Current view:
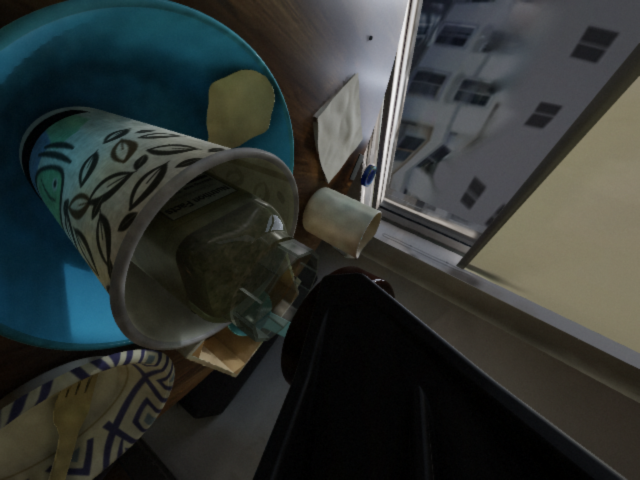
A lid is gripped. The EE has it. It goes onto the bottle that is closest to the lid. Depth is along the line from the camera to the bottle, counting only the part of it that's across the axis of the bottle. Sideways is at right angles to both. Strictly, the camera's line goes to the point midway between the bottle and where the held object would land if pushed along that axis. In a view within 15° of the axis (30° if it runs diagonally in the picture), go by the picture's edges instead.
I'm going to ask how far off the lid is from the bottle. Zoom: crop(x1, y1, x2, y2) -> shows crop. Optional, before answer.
crop(210, 180, 450, 420)
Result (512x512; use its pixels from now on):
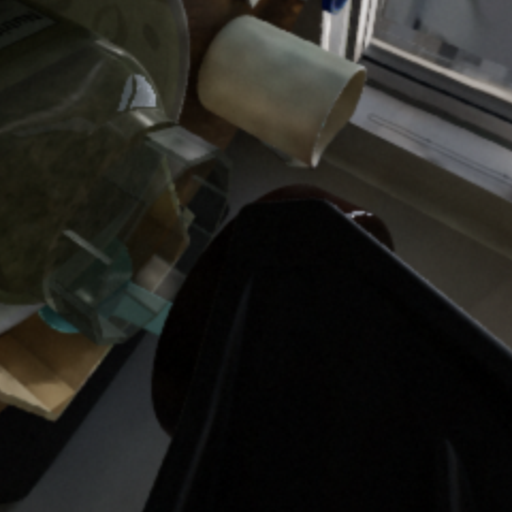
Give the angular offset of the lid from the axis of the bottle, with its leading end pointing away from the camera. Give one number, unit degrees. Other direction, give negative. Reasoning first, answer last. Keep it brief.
If it were straight, the lid would be seen about 81° from end-on
It's seen about 61° from end-on
Its tail end leans 81 - 61 = 20° nearer to the camera, so its leading end points further from the camera
So: 20
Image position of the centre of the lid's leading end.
(260, 312)
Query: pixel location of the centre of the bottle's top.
(171, 248)
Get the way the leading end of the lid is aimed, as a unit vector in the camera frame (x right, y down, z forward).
[-0.71, -0.29, 0.64]
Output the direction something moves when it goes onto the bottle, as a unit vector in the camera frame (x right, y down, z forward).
[-0.82, -0.45, 0.35]
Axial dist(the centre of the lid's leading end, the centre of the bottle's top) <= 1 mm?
No
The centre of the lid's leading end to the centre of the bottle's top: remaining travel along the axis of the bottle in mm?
19.1 mm
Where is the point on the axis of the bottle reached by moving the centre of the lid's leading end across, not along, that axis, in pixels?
(262, 309)
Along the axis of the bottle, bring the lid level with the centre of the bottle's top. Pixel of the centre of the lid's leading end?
(168, 250)
